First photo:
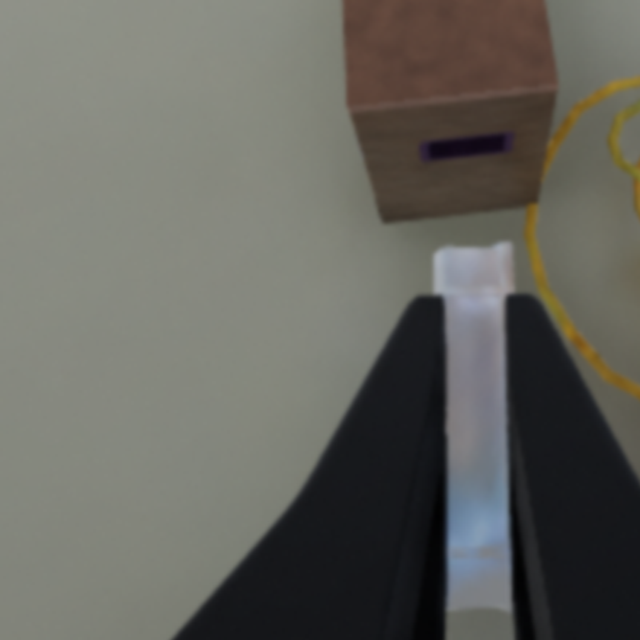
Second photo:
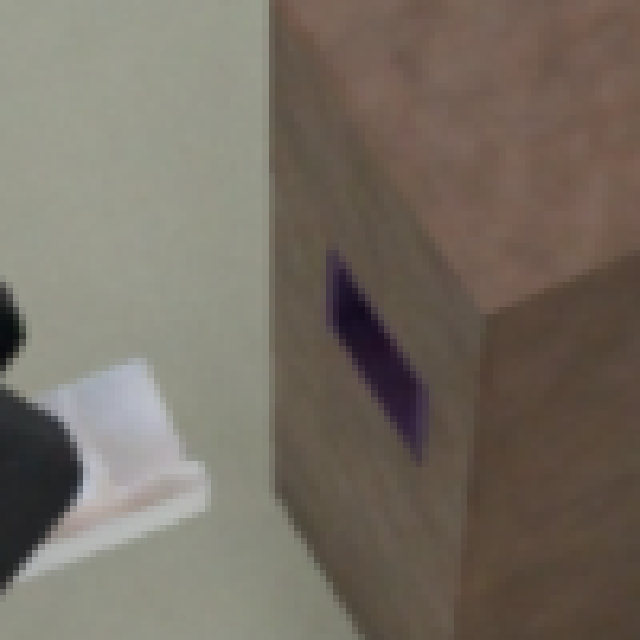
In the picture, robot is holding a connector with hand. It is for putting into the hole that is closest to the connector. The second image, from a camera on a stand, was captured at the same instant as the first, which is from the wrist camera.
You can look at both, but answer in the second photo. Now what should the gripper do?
Swing the connector's back end 2° down in the image and 6° toward the camera, pivoting on its leading end. Roll it 16° counterclockwise, as seen from its back end. Then push it straight in.
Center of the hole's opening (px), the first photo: (466, 147)
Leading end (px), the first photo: (473, 244)
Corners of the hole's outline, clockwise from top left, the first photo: (427, 142), (505, 134), (503, 151), (429, 159)
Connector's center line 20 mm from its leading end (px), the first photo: (476, 462)
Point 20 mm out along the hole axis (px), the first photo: (487, 340)
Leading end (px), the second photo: (182, 429)
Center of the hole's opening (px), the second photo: (375, 355)
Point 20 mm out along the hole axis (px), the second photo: (10, 509)
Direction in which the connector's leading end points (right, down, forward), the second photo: [0.93, -0.35, 0.10]
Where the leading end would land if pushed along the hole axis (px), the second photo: (371, 350)
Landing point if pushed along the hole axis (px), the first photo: (462, 147)
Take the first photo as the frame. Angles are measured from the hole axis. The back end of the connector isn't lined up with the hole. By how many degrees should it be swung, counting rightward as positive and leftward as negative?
+5°
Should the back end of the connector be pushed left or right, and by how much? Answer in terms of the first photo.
Right, 5°
